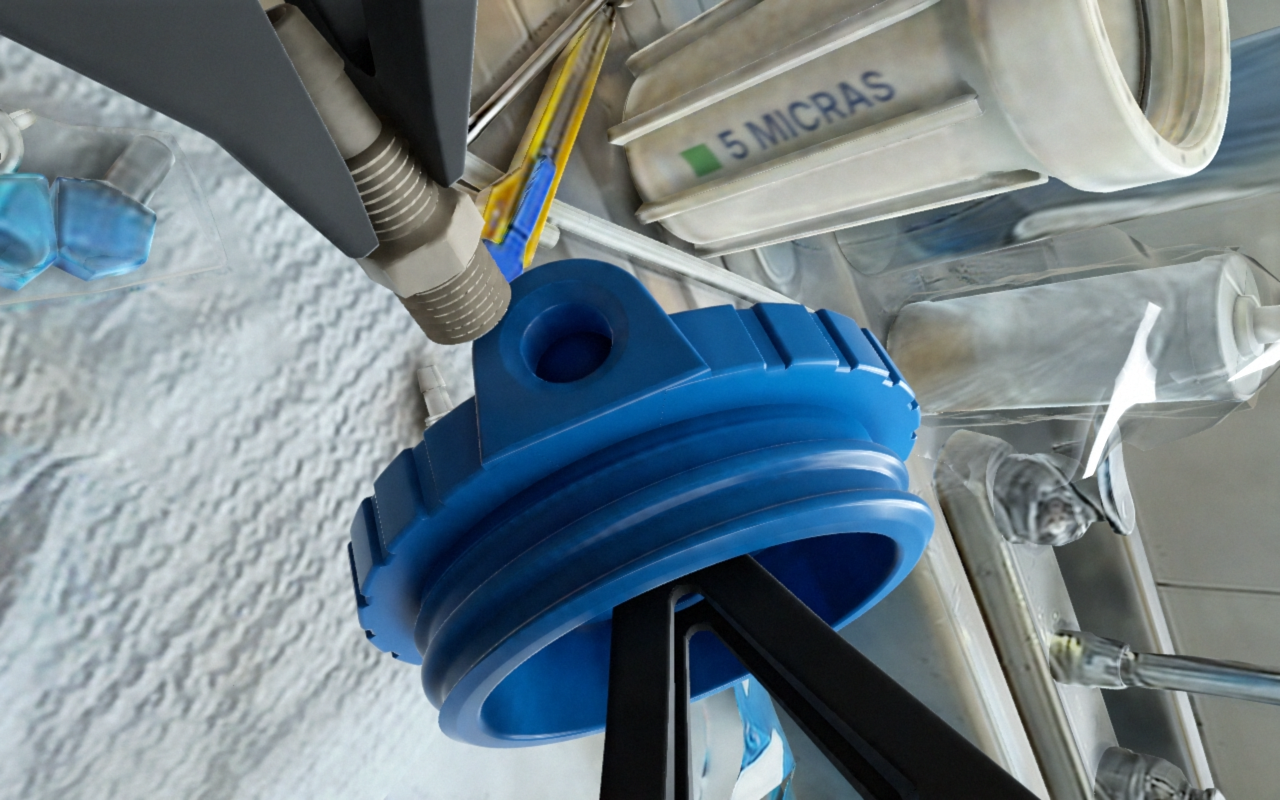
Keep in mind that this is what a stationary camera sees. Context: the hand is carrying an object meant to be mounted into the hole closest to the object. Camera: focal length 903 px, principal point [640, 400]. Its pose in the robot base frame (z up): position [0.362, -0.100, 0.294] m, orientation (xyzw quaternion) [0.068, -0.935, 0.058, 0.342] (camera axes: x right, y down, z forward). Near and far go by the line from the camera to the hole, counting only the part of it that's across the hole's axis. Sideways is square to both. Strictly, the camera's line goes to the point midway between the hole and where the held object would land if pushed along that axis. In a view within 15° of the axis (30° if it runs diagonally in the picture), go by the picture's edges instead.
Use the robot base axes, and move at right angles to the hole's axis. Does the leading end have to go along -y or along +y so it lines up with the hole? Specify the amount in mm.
1.7 mm -y
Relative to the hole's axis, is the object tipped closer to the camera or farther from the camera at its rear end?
farther
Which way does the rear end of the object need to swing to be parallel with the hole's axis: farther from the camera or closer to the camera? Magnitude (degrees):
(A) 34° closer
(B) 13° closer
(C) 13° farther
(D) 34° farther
B
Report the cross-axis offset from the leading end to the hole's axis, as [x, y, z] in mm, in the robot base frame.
[-7.3, -1.7, 8.6]
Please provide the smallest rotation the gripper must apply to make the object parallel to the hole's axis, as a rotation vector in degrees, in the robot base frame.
[-8, -10, 5]
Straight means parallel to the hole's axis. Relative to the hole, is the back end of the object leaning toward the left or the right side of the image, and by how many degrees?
Toward the left side, 4 degrees
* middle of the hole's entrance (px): [563, 334]
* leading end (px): [468, 311]
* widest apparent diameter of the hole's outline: 119 px
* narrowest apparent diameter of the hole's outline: 97 px
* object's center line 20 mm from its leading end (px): [393, 201]
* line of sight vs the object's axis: 53°
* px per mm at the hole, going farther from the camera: 5.7
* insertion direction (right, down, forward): [0.17, 0.47, 0.87]
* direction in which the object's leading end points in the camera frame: [0.32, 0.60, 0.73]
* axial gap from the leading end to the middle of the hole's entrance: 8.1 mm
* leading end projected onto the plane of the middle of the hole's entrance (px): [487, 342]
